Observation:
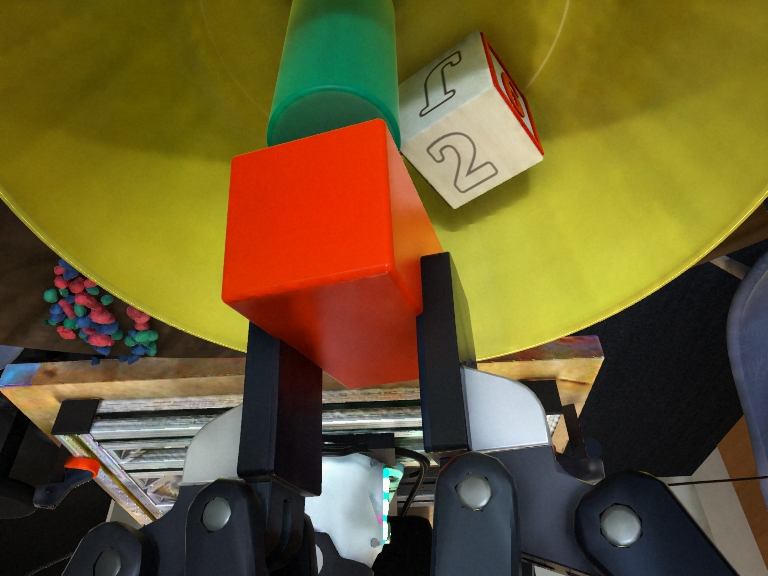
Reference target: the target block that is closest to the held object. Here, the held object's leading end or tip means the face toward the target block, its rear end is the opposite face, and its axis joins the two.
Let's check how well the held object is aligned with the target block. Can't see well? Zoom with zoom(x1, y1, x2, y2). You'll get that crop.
zoom(140, 0, 570, 430)
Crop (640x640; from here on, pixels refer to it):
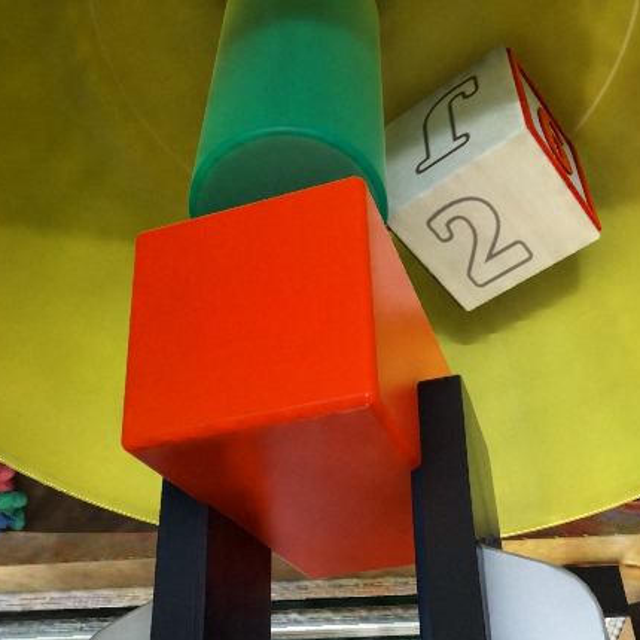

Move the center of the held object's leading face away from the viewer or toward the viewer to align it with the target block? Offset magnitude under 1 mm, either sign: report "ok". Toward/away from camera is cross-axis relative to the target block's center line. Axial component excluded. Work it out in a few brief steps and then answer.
Leading end at [326, 323], target block at [288, 220]
Gap along the axis ≈ 8.5 mm
Pushed straight on, it lands at [327, 284]
Its miss has a component of 62.5 px away from the viewer
Scale that way ≈ 5.39 px/mm
Offset = 62.5 / 5.39 = 11.6 mm
Answer: Toward

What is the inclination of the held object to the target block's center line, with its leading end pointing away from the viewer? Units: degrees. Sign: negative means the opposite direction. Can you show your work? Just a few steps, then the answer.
Leading end at [326, 323]
20 mm back along its center line: [333, 448]
If it were straight, that would be at [326, 428]
The difference has a component of 23.8 px away from the viewer
At about 4.7 px/mm, that's 23.8 / 4.7 = 5.1 mm
Its rear end leans asin(5.1 / 20) = 15° that way, so its leading end points toward the viewer
Answer: -15

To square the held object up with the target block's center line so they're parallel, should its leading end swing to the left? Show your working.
Leading end at [326, 323]
20 mm back along its center line: [333, 448]
If it were straight, that would be at [326, 428]
The difference has a component of 8.6 px to the right
At about 7.47 px/mm, that's 8.6 / 7.47 = 1.2 mm
Its rear end leans asin(1.2 / 20) = 3° that way, so its leading end points to the left
Answer: No

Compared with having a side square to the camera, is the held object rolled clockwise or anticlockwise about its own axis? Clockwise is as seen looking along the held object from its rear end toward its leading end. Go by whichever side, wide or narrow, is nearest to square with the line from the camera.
Anticlockwise

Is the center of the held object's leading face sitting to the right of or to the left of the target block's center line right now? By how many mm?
5.9 mm right

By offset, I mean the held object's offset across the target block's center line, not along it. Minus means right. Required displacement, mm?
5.9 mm
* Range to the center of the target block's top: 12.8 cm
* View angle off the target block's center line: 37°
